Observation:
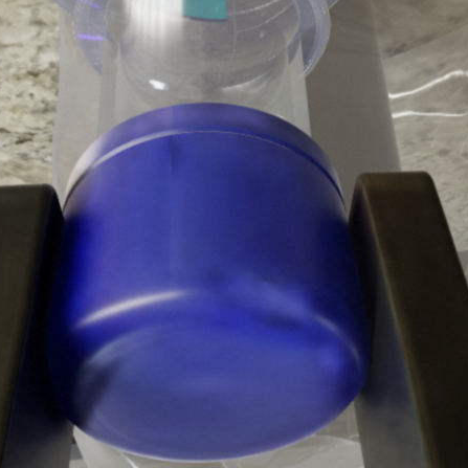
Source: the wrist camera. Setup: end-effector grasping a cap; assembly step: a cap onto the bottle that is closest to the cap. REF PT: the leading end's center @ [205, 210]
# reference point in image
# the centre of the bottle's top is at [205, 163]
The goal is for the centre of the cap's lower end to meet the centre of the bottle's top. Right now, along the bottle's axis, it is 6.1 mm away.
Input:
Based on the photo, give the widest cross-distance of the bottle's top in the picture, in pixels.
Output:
218 px
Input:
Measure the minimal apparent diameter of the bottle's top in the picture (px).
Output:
112 px
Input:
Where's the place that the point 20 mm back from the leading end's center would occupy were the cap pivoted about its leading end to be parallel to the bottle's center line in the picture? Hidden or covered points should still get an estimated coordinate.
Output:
[208, 390]
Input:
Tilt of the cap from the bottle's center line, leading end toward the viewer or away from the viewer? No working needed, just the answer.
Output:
Away
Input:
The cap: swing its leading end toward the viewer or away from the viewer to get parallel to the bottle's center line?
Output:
Toward
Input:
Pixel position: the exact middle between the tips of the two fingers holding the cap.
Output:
[206, 243]
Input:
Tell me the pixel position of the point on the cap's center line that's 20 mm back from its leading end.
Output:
[209, 364]
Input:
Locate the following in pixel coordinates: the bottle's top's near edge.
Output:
[204, 99]
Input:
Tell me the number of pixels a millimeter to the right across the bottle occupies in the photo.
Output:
8.6
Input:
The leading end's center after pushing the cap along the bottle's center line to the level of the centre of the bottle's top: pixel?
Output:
[204, 164]
